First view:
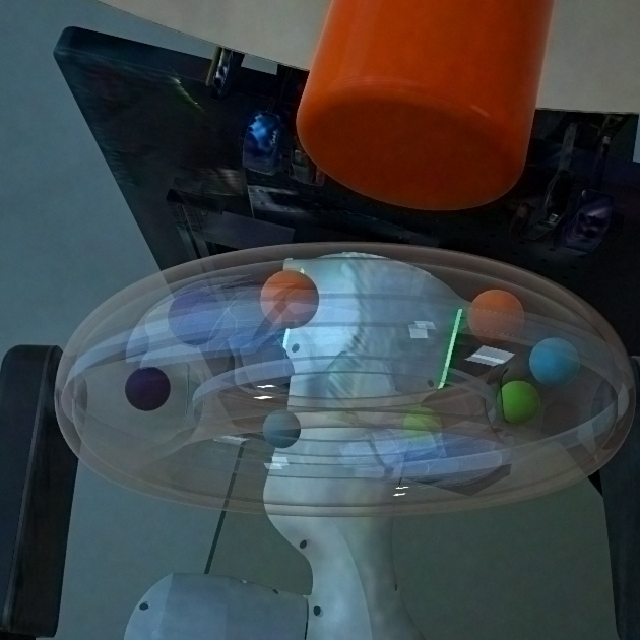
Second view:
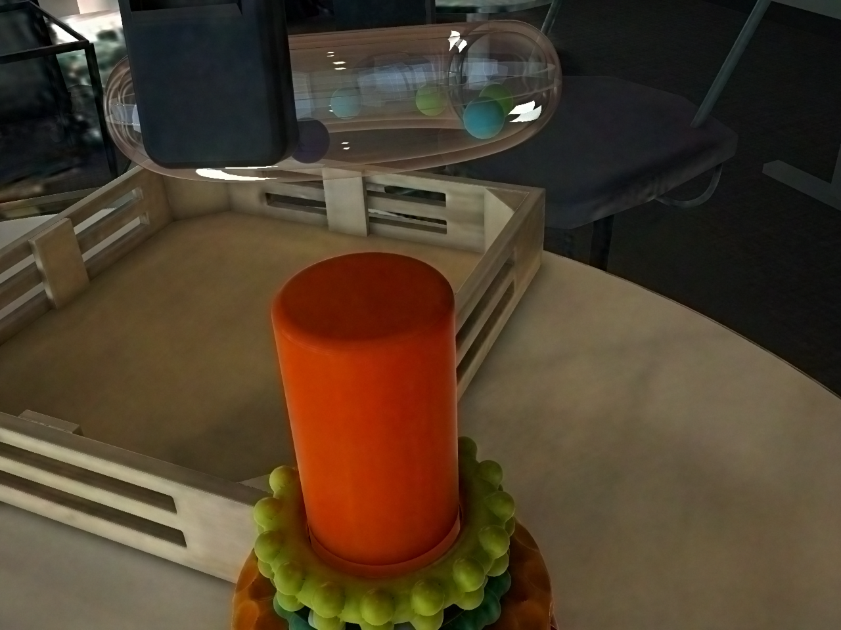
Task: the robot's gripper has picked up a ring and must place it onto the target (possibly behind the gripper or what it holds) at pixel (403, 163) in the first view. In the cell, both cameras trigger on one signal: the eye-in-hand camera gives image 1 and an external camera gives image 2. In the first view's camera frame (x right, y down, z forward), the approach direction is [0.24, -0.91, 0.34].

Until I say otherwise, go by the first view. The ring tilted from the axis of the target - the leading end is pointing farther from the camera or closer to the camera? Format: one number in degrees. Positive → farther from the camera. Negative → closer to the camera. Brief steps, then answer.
If it were straight, the ring would be seen about 74° from end-on
It's seen about 69° from end-on
Its tail end leans 74 - 69 = 5° closer to the camera, so its leading end points farther from the camera
Answer: 5
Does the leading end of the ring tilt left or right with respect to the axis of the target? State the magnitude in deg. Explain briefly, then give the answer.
Leading end at [344, 342]
20 mm back along its center line: [344, 470]
If it were straight, that would be at [311, 467]
The difference has a component of 32.1 px right
At about 6.77 px/mm, that's 32.1 / 6.77 = 4.7 mm
Its tail end leans asin(4.7 / 20) = 14° that way, so its leading end points left
Answer: Left, 14°
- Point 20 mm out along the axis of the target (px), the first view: [377, 268]
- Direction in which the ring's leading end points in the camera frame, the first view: [0.00, -0.90, 0.43]
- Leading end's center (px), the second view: [343, 150]
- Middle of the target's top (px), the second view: [362, 291]
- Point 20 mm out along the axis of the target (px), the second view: [353, 207]
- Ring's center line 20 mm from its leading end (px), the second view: [332, 41]
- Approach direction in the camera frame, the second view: [0.05, 0.83, 0.55]
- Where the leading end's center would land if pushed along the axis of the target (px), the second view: [357, 296]
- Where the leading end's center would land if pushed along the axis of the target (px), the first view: [390, 159]
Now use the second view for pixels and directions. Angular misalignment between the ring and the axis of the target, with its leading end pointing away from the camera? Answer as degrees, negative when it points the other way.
-15
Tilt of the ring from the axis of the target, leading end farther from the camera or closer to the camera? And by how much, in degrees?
Closer, 15°
